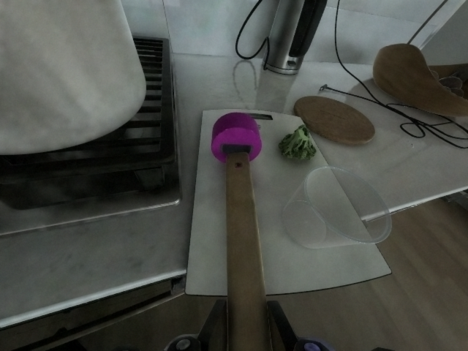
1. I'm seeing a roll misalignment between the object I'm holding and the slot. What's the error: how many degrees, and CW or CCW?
13° CCW
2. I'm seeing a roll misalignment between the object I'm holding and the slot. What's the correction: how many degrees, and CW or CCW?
13° CW
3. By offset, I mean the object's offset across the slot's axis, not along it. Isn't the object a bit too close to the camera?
No
